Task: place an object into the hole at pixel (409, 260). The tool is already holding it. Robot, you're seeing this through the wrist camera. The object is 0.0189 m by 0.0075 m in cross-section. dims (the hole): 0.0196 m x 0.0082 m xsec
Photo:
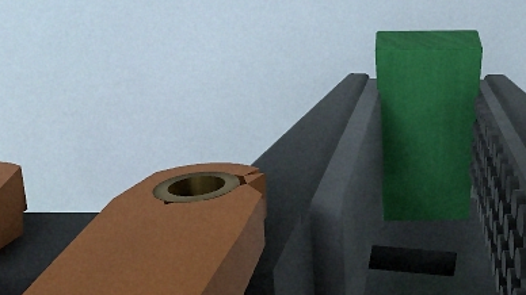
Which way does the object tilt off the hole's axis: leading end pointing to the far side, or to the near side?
Far side

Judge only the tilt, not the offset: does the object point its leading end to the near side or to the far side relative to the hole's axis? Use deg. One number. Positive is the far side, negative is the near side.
+12

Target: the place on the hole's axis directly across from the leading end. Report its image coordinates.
(409, 238)

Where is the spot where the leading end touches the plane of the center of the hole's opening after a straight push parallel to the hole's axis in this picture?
(425, 229)

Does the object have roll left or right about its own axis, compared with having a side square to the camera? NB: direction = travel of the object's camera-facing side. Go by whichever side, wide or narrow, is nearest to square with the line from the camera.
Right

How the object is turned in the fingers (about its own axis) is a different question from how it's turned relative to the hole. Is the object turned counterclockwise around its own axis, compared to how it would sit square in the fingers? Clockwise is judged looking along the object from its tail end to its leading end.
Yes

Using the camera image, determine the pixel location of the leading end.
(425, 209)

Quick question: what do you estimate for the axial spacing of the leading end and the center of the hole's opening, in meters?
0.0055

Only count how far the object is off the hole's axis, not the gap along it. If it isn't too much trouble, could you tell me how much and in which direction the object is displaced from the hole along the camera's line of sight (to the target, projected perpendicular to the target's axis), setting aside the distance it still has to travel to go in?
11.1 mm away from the camera

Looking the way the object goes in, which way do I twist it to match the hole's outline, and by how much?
Clockwise, 10°

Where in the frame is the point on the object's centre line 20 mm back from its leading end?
(426, 138)
